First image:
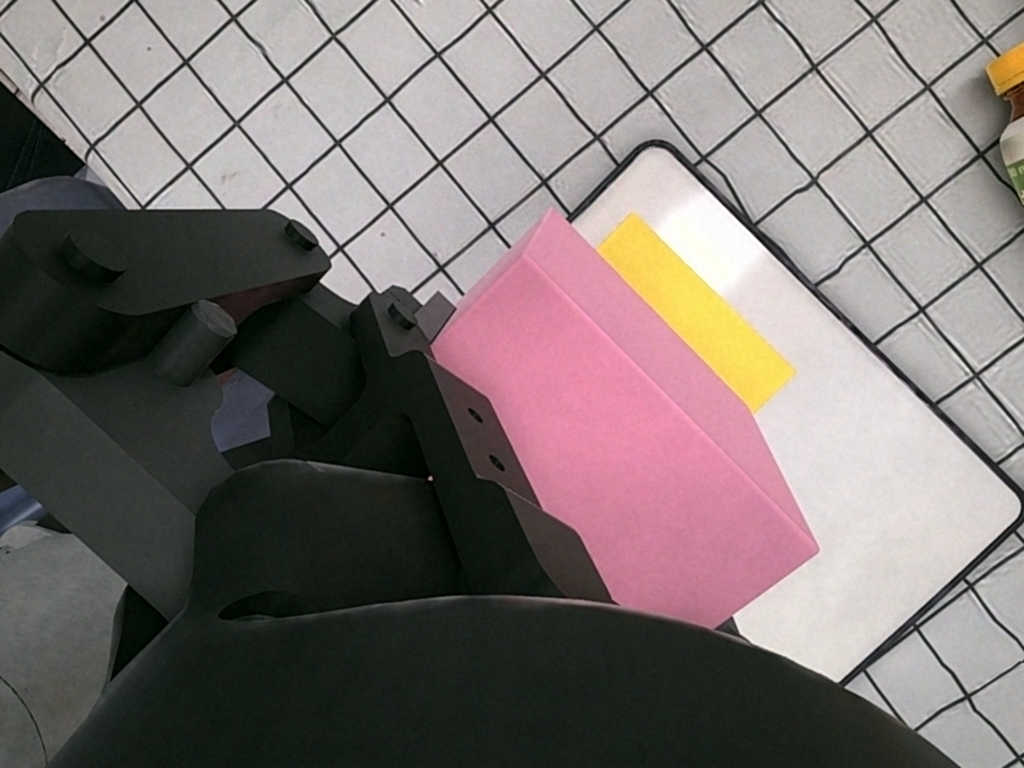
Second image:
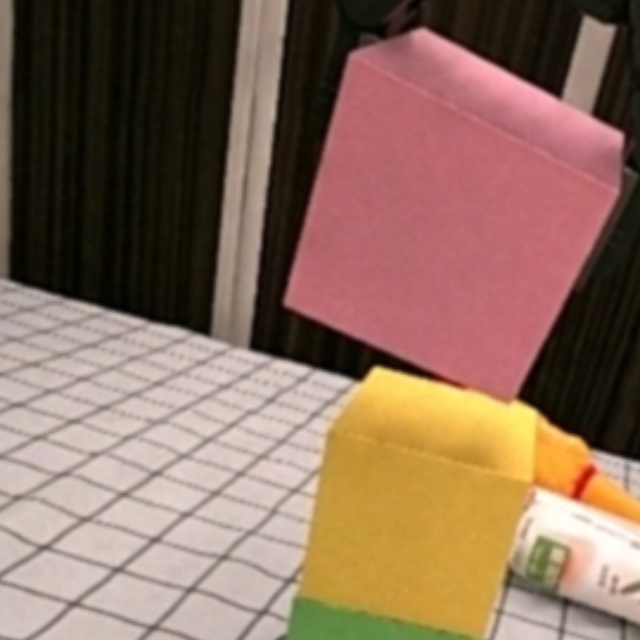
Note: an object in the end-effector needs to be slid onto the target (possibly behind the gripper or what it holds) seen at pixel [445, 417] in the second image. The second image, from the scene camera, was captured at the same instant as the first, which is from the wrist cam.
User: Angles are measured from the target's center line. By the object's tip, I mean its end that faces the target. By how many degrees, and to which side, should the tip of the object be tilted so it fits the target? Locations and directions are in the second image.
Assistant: 8° to the right
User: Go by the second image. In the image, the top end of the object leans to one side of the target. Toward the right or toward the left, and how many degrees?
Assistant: Toward the right, 8°
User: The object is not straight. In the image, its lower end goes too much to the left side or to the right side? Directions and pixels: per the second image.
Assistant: left
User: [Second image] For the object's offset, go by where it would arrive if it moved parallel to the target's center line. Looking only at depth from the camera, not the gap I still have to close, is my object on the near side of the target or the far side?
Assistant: It's on the near side.
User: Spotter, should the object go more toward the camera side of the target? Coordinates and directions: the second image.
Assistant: No
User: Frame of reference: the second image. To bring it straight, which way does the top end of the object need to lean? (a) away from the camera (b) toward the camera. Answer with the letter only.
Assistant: a
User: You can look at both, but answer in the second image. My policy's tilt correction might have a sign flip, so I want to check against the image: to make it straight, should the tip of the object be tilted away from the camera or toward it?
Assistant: The tip should be tilted toward the camera.
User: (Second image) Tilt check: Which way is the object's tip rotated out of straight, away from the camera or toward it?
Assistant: The tip is rotated 13° away from the camera.
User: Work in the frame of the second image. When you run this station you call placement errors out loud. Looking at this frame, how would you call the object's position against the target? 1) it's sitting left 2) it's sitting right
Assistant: 1
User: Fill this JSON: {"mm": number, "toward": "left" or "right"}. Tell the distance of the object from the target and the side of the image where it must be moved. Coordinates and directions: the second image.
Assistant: {"mm": 14.7, "toward": "right"}
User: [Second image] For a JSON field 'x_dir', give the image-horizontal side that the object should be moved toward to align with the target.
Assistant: right
